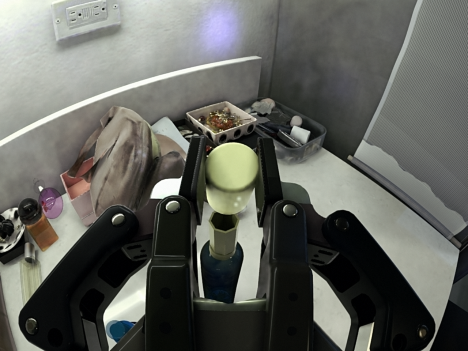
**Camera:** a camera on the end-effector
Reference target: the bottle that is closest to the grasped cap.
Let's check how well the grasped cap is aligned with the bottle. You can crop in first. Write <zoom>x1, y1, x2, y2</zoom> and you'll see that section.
<zoom>150, 110, 320, 280</zoom>
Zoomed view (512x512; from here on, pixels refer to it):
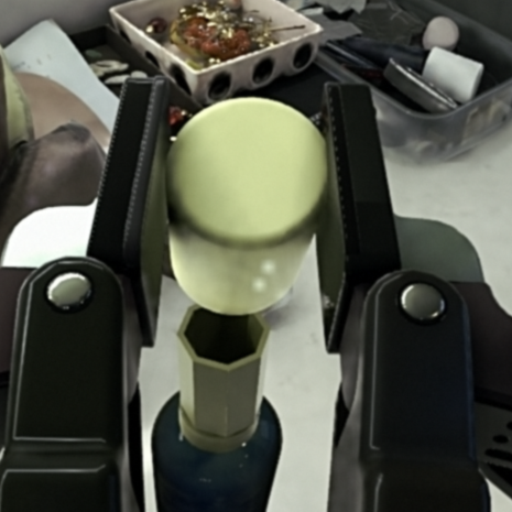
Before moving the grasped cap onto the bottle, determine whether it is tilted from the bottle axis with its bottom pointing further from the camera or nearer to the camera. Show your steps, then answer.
Bottom at (237, 253)
30 mm back along its center line: (242, 183)
If it were straight, that would be at (243, 127)
The difference has a component of 45.5 px nearer to the camera
At about 4.12 px/mm, that's 45.5 / 4.12 = 11.0 mm
Its top leans asin(11.0 / 30) = 22° that way, so its bottom points further from the camera
Final answer: further
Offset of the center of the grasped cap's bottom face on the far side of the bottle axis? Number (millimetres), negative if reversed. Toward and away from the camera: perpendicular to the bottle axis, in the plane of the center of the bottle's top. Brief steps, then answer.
Bottom at (237, 253), bottle at (224, 331)
Gap along the axis ≈ 28.3 mm
Pushed straight on, it lands at (232, 340)
Its miss has a component of 8.2 px nearer to the camera
Scale that way ≈ 3.67 px/mm
Offset = 8.2 / 3.67 = 2.2 mm
Final answer: -2.2
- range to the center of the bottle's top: 15.7 cm
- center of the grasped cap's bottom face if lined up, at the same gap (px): (227, 244)
